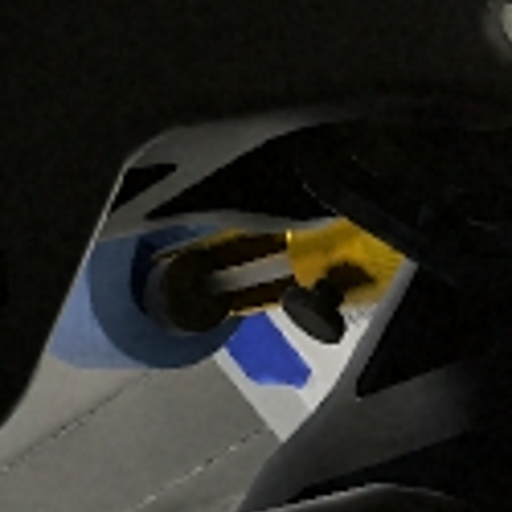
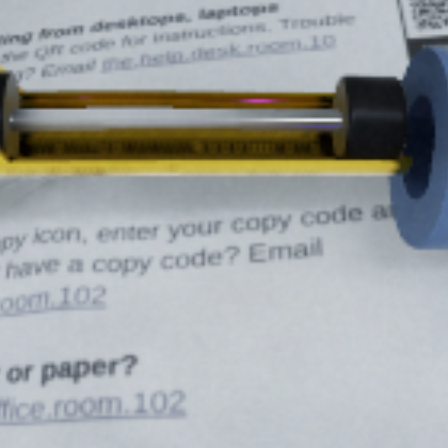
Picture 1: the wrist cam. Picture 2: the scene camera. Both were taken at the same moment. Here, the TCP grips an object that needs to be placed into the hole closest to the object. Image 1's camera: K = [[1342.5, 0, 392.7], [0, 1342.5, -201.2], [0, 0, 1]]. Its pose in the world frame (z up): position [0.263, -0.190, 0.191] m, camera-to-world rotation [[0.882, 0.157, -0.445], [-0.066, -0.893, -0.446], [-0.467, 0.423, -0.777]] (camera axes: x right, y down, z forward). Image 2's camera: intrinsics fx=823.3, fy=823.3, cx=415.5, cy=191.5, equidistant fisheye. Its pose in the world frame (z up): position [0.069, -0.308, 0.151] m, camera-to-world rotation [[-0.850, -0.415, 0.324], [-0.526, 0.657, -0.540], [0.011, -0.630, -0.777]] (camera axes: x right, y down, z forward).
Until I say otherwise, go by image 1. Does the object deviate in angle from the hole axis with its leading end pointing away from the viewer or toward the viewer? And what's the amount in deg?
Toward, 1.3°

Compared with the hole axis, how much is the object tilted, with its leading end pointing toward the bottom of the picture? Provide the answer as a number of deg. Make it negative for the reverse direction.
3.0

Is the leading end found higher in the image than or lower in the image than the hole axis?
Lower

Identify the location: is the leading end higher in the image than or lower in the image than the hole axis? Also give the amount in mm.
Lower, 4 mm
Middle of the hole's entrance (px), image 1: (173, 272)
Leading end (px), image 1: (182, 290)
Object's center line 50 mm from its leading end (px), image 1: (289, 259)
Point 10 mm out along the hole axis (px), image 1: (191, 269)
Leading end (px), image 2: (402, 126)
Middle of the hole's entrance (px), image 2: (416, 147)
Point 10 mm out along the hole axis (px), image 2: (362, 143)
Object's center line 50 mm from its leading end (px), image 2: (114, 123)
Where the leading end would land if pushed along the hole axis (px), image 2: (416, 127)
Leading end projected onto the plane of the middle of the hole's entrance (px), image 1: (177, 291)
